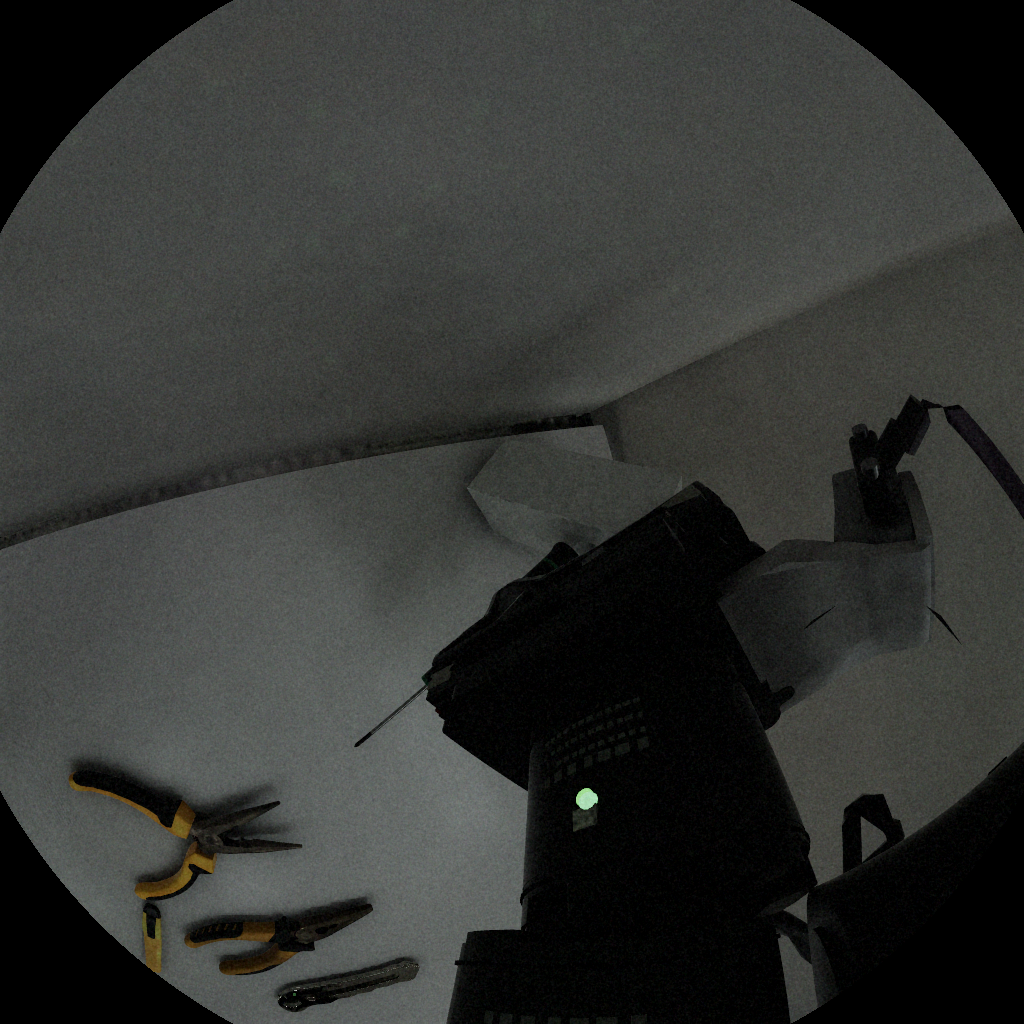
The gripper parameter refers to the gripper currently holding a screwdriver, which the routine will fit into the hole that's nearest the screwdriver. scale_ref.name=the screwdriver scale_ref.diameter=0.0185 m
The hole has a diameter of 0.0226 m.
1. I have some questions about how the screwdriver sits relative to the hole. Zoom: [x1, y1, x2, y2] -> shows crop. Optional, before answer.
[520, 470, 650, 600]
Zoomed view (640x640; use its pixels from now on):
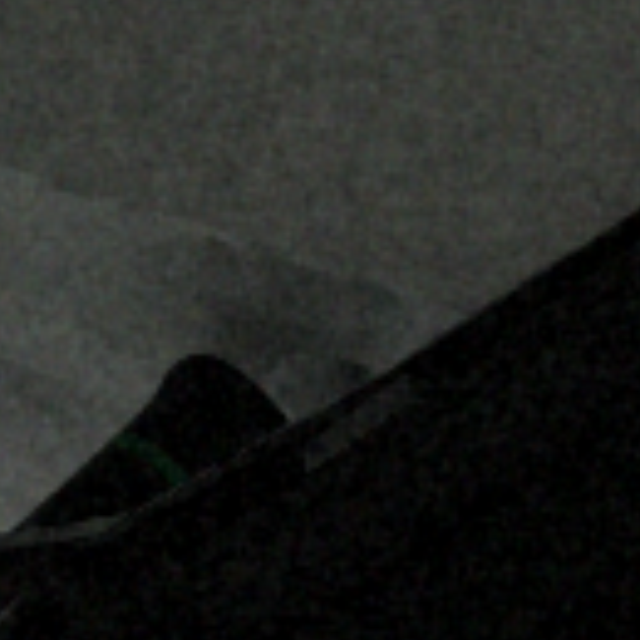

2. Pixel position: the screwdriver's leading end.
(250, 411)

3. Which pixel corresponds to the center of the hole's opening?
(365, 419)

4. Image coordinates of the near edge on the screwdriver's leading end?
(265, 381)

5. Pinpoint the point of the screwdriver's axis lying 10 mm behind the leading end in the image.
(186, 474)

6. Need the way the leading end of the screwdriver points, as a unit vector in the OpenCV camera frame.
[0.72, -0.62, 0.31]

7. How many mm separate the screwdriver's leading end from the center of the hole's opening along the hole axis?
6 mm

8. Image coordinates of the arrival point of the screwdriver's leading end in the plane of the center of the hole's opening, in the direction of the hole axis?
(275, 370)

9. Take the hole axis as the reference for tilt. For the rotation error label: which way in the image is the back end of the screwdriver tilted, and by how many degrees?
Left, 14.0°

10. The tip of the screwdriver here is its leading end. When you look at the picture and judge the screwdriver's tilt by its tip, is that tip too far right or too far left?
The tip is too far right.

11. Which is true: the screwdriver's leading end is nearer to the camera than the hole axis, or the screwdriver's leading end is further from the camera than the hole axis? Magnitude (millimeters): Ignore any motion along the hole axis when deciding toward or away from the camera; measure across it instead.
1 mm further
